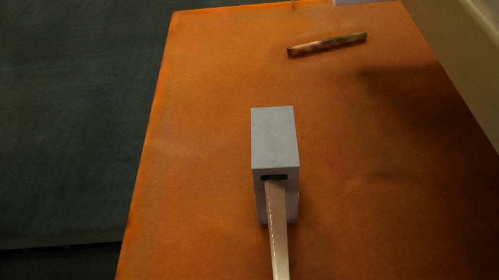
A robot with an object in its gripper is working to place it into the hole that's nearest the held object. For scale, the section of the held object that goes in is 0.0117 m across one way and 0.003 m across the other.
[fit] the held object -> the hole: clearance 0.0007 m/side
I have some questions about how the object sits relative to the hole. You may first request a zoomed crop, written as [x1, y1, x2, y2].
[230, 150, 340, 260]
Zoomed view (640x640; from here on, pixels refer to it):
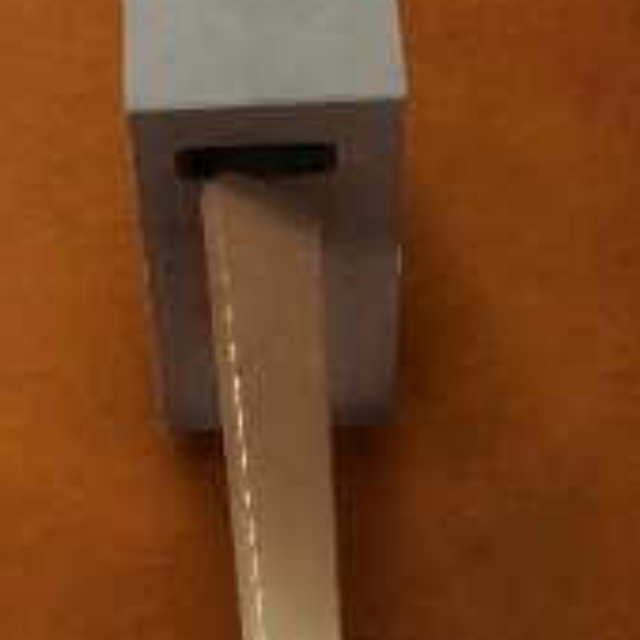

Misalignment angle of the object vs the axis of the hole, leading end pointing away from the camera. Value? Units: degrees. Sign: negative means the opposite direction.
12

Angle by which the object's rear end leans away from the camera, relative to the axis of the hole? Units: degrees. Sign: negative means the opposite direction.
-12

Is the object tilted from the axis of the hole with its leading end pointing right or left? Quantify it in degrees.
Left, 1°

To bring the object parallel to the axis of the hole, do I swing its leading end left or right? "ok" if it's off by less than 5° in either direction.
ok

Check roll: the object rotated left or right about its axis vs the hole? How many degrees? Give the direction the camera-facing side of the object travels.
Right, 28°

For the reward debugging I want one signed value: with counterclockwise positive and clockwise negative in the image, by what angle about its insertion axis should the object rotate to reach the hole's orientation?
28°

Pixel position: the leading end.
[259, 189]

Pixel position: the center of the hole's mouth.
[255, 160]

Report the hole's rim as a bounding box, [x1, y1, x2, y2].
[187, 144, 323, 177]

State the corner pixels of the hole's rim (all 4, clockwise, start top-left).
[187, 150], [323, 144], [323, 170], [189, 177]

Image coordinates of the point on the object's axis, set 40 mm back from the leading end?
[284, 526]

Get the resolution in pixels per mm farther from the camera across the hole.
5.9

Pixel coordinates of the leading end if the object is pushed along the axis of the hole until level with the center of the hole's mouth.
[257, 162]

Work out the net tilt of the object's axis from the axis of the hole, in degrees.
12°
